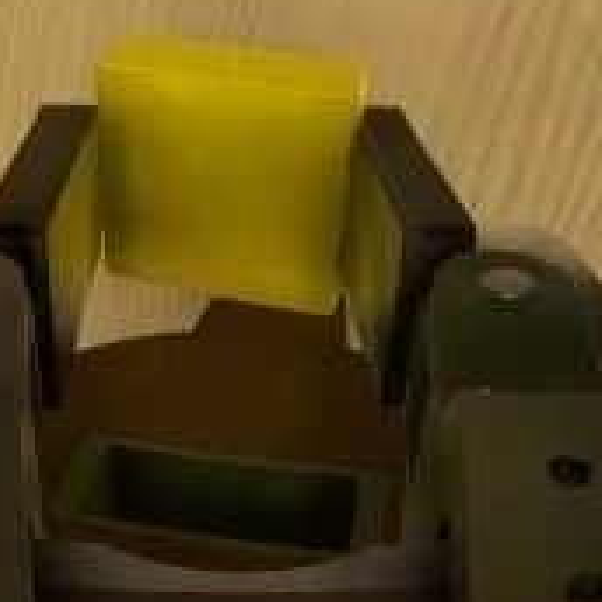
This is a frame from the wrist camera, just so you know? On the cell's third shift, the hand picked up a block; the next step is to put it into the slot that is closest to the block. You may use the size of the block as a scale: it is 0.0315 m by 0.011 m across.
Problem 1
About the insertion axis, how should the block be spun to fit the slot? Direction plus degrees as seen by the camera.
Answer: CCW 4°
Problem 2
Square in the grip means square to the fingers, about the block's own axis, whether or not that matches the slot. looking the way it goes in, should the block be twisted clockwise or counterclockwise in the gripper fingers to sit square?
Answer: counterclockwise
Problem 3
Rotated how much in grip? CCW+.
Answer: -16°
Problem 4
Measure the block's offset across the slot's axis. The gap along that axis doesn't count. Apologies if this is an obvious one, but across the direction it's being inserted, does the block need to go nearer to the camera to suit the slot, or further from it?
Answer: nearer
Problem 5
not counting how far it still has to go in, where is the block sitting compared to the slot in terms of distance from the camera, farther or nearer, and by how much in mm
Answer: farther, 20 mm
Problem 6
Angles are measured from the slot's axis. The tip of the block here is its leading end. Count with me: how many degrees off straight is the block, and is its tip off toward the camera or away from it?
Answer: 7 degrees, away from the camera.
